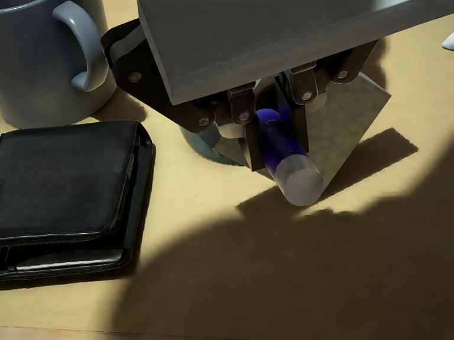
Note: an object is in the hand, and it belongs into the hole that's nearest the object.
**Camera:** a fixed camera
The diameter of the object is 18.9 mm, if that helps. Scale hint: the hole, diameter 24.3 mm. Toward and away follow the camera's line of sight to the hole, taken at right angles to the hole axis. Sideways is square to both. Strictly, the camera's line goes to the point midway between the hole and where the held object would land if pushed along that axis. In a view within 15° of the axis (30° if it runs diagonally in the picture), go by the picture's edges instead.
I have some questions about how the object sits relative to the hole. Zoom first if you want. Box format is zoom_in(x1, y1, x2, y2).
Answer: zoom_in(180, 40, 390, 250)
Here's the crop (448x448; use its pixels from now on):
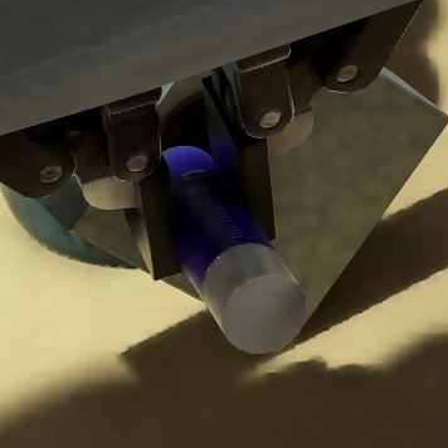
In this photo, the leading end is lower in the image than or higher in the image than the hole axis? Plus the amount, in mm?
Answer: Lower, 11 mm
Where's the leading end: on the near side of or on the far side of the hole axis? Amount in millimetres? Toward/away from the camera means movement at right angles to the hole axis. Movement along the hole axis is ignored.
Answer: Near side, 3 mm
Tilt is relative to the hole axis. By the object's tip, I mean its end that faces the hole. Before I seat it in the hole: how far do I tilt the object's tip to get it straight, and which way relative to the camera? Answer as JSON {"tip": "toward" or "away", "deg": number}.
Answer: {"tip": "toward", "deg": 13}
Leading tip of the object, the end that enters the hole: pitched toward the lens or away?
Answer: Away
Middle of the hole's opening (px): (203, 143)
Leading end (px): (179, 183)
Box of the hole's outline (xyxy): [157, 95, 249, 190]
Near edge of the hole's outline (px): (174, 115)
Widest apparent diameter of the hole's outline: 106 px
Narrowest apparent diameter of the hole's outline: 79 px
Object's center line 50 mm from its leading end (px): (242, 279)
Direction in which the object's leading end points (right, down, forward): [-0.25, -0.44, 0.86]
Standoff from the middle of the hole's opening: 6 mm
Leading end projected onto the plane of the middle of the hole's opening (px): (166, 171)
